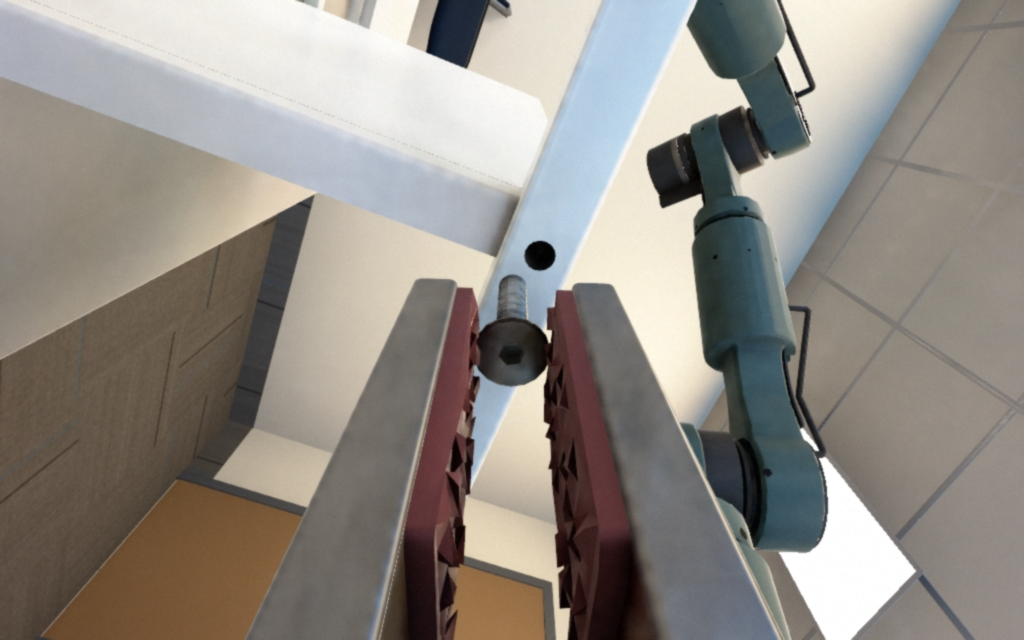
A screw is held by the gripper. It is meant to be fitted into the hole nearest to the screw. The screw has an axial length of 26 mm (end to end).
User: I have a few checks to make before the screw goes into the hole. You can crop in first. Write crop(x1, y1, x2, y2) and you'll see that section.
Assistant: crop(410, 160, 610, 360)
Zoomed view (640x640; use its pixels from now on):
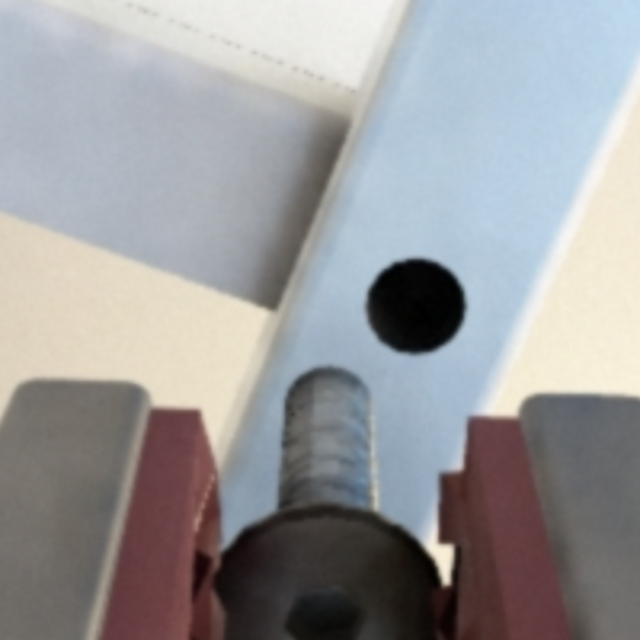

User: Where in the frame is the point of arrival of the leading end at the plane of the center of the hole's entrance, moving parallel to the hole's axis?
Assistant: (334, 304)

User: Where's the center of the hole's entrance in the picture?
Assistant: (415, 307)

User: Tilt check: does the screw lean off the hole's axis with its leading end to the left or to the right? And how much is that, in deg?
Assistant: left, 1.0°

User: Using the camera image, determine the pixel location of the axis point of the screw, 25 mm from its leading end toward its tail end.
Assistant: (325, 612)

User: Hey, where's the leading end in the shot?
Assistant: (328, 403)

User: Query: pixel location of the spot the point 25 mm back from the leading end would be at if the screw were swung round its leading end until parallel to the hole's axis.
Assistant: (315, 616)

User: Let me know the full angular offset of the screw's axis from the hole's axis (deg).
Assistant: 1.1°
